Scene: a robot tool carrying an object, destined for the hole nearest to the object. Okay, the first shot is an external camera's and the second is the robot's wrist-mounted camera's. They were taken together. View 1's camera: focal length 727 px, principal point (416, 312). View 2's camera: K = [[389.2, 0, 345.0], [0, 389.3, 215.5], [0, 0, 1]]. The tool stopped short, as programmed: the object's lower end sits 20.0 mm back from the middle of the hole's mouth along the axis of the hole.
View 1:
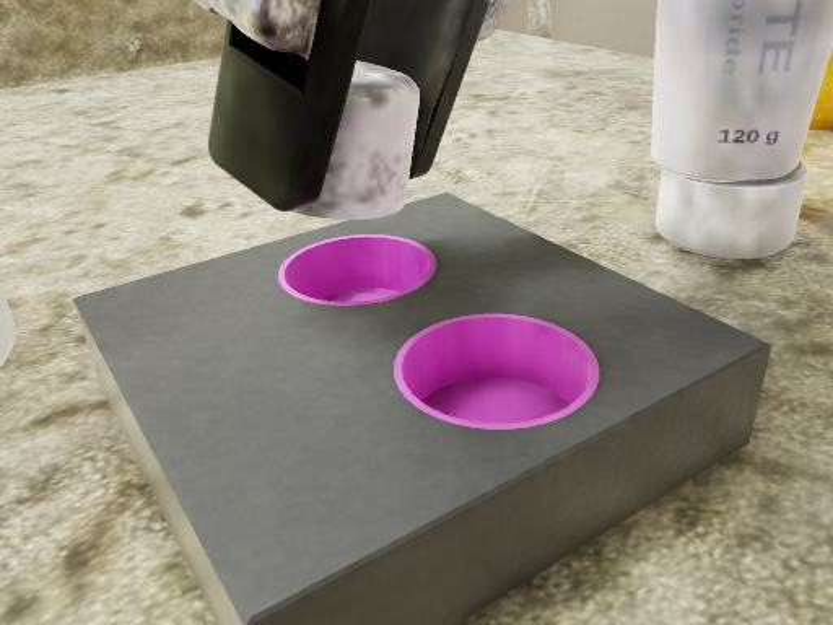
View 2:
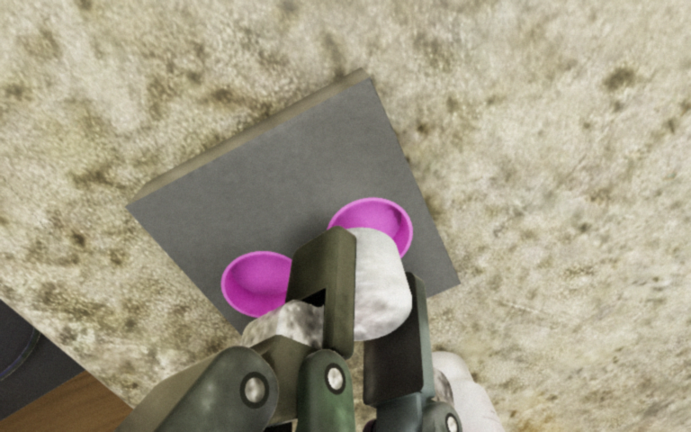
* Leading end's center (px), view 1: (330, 191)
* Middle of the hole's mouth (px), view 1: (357, 266)
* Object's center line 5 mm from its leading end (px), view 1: (332, 165)
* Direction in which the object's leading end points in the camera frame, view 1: [-0.14, 0.88, 0.46]
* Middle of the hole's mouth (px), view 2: (369, 237)
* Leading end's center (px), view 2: (355, 260)
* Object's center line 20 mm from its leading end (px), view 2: (364, 309)
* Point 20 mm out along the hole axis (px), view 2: (378, 268)
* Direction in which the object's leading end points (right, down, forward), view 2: [-0.11, -0.63, 0.77]
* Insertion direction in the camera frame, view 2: [-0.10, -0.48, 0.87]
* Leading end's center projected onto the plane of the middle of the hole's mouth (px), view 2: (349, 229)
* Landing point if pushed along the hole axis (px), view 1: (340, 285)

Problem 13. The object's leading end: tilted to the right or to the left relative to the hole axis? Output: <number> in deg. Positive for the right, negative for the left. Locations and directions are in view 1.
-11

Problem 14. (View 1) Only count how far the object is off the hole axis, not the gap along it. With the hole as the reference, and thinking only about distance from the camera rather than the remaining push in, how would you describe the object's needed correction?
Further from the camera

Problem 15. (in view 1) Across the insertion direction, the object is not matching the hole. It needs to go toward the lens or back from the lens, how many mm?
Back from the lens, 8 mm.

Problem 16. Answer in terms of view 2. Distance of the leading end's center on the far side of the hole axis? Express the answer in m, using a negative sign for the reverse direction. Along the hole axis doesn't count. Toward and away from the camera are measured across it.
-0.005

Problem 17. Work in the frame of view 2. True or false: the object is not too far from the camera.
True

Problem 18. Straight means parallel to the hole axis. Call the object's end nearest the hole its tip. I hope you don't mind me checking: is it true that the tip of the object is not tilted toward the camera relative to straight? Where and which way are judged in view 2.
No

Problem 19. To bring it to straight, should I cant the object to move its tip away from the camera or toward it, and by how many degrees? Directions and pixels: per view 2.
Tip away from the camera, 11°
